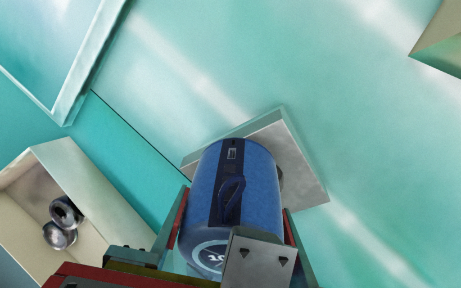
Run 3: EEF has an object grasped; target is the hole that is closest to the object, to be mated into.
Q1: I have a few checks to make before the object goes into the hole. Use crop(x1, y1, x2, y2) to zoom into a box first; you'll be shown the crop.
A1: crop(120, 70, 300, 250)
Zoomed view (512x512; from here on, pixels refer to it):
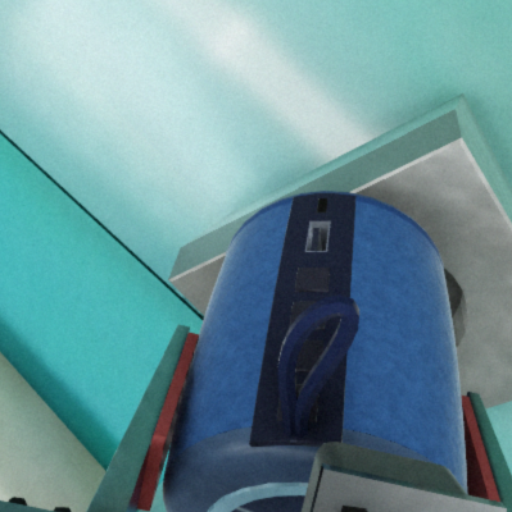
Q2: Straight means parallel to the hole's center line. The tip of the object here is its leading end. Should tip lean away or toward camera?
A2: away
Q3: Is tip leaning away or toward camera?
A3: toward
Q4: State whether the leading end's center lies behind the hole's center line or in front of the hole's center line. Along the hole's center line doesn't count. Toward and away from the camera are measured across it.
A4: In front
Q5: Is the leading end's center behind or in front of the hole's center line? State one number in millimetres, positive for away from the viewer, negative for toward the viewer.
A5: -28.4
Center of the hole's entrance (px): x=365, y=318
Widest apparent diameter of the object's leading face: 216 px
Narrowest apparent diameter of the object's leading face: 154 px
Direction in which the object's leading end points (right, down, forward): [0.08, -0.63, 0.77]
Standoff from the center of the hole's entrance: 8.0 mm
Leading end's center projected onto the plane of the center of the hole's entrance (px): x=334, y=259
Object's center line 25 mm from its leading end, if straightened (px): x=329, y=327
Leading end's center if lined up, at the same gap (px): x=364, y=334
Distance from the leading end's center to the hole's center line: 30.8 mm
